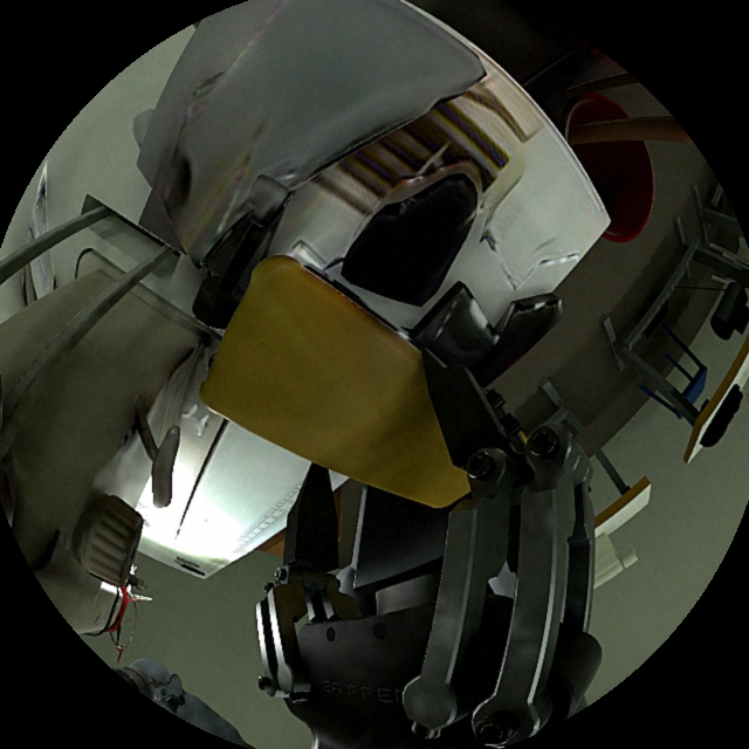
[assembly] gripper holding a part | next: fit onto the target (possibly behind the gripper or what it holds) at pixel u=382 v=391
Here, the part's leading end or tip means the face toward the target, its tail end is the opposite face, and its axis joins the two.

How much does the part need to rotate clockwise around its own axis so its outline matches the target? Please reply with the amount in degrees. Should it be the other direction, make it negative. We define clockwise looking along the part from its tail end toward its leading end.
0

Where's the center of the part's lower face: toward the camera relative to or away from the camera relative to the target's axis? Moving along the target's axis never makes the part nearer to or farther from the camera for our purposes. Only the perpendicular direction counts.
toward

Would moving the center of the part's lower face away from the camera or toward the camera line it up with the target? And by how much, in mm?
away, 6.9 mm

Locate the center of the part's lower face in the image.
(386, 421)

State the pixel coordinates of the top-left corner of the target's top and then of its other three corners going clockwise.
(299, 258), (500, 409), (430, 466), (235, 366)

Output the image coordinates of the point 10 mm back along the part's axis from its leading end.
(388, 436)

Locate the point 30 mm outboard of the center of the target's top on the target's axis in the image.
(389, 427)

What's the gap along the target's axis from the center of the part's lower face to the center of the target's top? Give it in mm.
32.3 mm

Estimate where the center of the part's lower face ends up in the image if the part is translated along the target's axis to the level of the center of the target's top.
(379, 382)

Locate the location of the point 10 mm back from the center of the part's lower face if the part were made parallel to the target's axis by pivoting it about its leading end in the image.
(388, 436)

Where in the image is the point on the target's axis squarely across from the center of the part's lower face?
(389, 430)

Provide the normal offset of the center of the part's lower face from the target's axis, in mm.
7.0 mm
